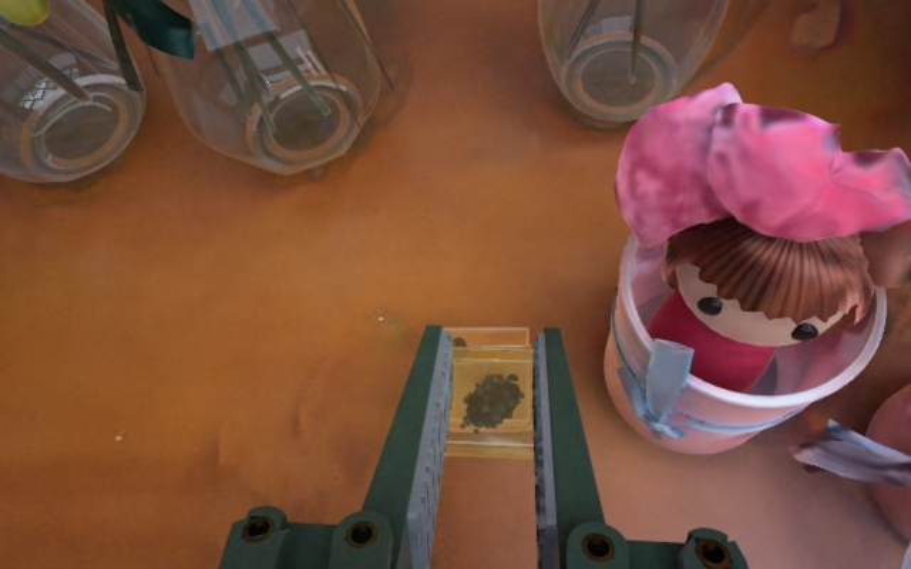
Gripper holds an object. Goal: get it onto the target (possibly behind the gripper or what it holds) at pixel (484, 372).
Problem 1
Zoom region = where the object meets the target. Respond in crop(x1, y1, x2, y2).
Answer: crop(390, 289, 670, 569)
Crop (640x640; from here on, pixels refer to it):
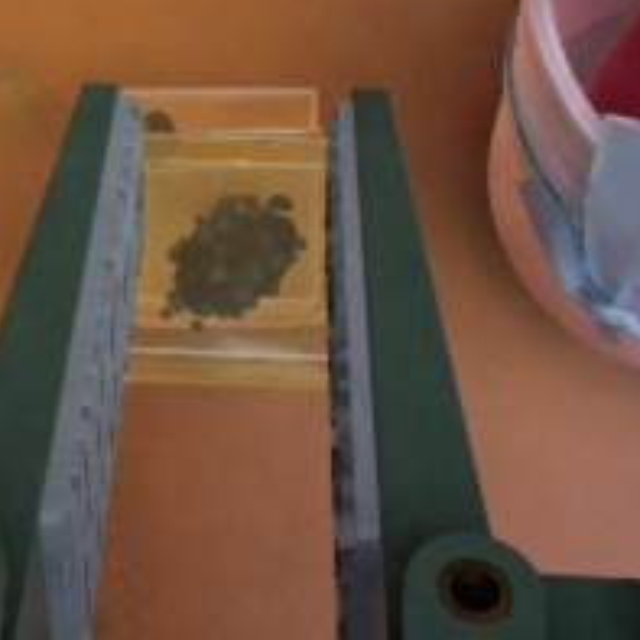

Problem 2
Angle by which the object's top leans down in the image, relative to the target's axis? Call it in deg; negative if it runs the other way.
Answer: -1.3

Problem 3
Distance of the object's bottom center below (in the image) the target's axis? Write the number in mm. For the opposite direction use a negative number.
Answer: 12.0

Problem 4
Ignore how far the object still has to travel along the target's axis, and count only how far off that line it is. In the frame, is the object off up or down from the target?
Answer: down

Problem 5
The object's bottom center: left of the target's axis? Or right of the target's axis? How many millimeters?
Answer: Right, 2.7 mm

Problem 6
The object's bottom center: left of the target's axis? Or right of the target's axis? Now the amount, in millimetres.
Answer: Right, 2.7 mm

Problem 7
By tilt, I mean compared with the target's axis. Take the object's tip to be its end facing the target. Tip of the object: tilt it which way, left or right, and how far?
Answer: 3.1° to the right

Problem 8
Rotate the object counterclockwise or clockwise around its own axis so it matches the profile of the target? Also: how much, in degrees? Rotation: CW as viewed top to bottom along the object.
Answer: Counterclockwise, 0.4°

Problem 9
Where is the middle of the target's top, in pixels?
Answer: [215, 191]

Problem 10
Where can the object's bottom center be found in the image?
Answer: [234, 270]

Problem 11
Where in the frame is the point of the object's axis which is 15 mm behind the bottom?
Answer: [232, 243]

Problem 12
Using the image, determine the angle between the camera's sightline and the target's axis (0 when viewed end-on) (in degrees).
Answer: 16.2°

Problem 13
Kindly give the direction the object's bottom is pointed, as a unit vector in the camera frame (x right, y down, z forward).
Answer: [0.08, 0.42, 0.90]

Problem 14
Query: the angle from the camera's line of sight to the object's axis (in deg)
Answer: 13.6°

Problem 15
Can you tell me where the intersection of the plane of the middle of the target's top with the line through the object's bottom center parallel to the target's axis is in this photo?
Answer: [235, 273]
